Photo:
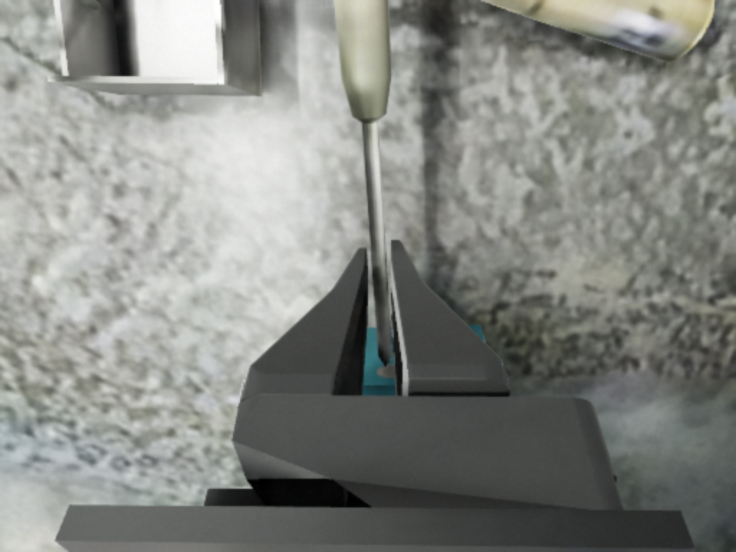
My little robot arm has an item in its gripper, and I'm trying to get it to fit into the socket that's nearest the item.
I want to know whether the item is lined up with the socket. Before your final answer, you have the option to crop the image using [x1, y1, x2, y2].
[310, 250, 460, 400]
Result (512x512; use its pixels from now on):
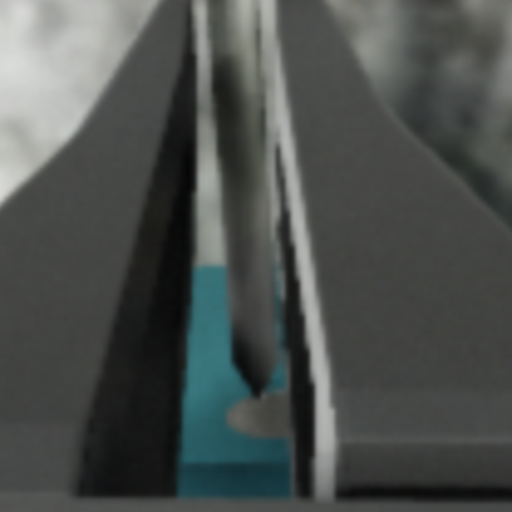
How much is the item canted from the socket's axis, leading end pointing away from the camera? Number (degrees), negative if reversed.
+15
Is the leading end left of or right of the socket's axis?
left
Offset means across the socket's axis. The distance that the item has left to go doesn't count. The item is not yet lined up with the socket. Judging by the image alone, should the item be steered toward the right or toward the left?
Toward the right
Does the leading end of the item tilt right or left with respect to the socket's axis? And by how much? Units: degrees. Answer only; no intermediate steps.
0°
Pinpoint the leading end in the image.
(258, 395)
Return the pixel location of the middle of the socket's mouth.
(281, 413)
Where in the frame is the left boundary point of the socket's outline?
(232, 417)
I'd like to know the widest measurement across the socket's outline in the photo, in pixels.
99 px
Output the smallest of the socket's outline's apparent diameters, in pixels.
41 px
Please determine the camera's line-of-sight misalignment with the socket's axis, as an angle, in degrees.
65°
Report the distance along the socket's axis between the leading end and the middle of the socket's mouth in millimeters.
2.1 mm
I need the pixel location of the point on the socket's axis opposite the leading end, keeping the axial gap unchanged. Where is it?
(280, 396)
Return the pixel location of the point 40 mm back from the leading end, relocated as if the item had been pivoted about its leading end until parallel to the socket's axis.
(232, 34)
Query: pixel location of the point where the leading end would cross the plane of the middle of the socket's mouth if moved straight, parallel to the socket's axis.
(260, 413)
